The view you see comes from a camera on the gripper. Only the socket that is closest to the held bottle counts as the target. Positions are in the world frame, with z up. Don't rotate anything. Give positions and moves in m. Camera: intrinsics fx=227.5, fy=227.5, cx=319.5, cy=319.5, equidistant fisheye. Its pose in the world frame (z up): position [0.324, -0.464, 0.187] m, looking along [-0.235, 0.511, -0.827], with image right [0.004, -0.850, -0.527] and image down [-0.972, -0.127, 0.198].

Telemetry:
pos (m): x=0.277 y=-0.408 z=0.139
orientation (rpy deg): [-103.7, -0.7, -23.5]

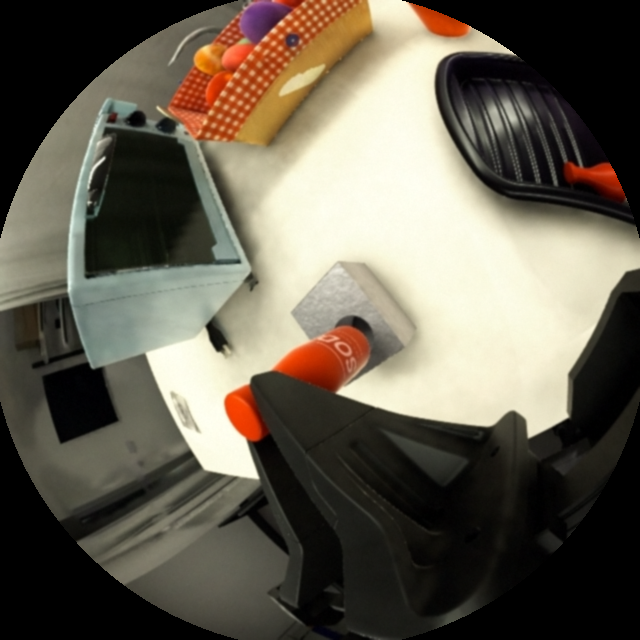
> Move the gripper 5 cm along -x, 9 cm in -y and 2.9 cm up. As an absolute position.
x=0.227 y=-0.498 z=0.168

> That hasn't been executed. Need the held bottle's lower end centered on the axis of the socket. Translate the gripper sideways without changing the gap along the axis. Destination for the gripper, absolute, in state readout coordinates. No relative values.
x=0.277 y=-0.402 z=0.139
